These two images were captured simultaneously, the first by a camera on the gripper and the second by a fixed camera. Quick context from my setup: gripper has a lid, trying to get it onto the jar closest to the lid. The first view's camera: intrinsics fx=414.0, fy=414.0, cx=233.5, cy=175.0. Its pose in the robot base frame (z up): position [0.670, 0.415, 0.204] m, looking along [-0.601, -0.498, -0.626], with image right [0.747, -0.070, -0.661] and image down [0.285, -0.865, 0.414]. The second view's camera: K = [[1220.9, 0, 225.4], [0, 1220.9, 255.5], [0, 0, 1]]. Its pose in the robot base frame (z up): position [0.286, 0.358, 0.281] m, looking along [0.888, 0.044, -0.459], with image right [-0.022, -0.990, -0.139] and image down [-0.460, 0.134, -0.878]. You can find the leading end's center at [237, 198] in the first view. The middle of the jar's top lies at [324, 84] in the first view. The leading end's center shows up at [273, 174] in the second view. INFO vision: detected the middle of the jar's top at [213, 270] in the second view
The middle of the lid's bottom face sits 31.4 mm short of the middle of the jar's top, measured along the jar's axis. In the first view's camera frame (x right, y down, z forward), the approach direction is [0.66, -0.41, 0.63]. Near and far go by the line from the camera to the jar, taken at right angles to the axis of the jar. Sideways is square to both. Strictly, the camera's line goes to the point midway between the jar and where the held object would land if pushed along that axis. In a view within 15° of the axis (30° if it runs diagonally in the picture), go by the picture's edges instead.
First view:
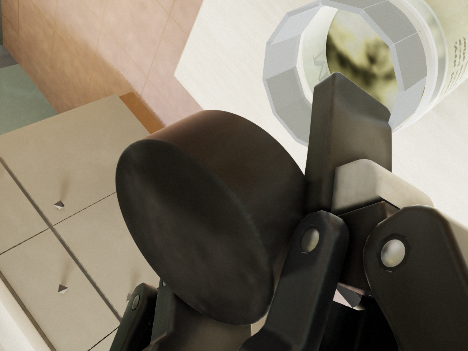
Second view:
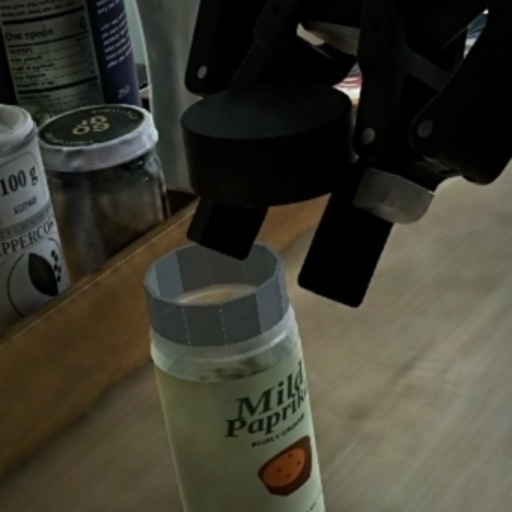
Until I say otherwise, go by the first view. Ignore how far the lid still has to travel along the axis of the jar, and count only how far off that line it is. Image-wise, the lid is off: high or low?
Low
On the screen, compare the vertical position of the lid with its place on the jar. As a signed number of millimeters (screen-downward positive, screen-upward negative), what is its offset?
+13.7 mm
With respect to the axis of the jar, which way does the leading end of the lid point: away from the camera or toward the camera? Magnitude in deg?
away, 1°
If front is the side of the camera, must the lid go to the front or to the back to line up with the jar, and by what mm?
To the front, 18.3 mm.
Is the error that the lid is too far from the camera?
Yes
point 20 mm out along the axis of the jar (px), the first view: [280, 107]
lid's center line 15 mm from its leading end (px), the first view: [197, 228]
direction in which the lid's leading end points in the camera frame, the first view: [0.63, -0.44, 0.64]
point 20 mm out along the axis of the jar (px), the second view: [203, 211]
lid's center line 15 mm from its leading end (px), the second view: [267, 125]
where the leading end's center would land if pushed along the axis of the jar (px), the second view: [286, 269]
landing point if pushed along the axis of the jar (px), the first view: [305, 152]
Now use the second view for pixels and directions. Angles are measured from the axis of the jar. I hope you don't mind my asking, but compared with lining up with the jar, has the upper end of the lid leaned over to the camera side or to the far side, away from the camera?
Far side
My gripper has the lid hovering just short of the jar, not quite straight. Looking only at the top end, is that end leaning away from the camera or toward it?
Away from the camera.
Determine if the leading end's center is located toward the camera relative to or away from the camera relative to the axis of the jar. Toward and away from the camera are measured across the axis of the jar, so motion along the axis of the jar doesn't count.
toward
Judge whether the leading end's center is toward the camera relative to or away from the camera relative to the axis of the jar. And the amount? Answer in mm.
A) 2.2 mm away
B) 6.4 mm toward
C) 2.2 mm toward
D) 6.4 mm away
B
